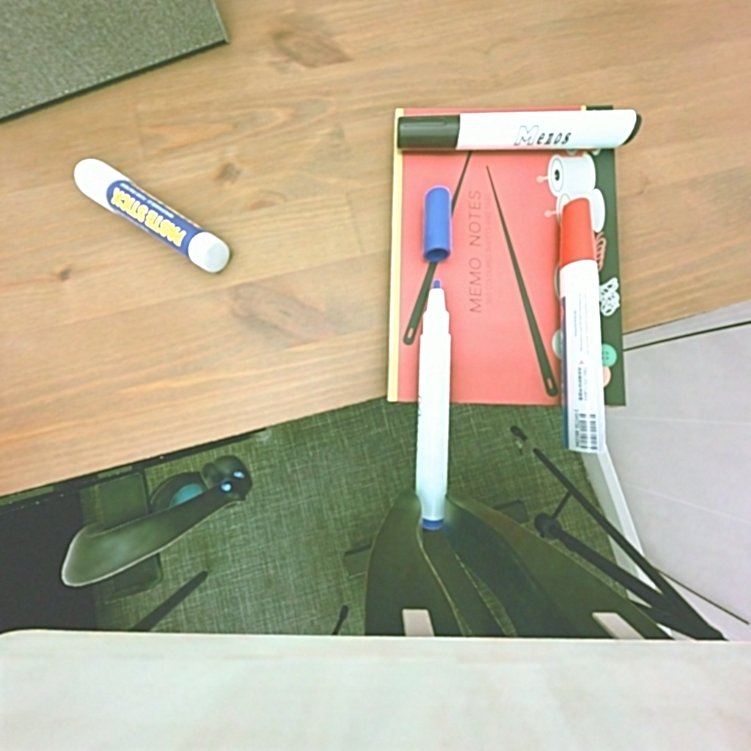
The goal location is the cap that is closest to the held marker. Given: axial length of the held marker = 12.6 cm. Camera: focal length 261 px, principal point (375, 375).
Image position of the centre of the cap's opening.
(436, 254)
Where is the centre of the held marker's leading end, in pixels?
(436, 280)
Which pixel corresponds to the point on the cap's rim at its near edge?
(436, 248)
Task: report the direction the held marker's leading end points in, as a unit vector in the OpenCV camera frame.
[0.03, -1.00, 0.02]
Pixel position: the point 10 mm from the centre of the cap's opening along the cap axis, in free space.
(436, 272)
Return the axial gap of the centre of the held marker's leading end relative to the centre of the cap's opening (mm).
16
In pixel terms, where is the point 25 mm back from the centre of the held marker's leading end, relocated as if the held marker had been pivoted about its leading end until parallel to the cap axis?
(436, 327)
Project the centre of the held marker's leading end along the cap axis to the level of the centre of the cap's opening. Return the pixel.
(437, 251)
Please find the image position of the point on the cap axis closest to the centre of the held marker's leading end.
(436, 283)
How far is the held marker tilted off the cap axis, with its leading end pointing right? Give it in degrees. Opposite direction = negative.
1
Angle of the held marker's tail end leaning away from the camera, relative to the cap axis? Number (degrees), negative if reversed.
4
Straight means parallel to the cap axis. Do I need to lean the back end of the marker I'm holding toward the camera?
Yes.
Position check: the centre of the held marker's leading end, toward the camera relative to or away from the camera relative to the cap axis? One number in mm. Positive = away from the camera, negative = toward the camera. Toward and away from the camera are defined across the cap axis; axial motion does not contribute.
-3
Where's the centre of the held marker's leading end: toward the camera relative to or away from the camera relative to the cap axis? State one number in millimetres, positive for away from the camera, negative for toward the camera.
-3
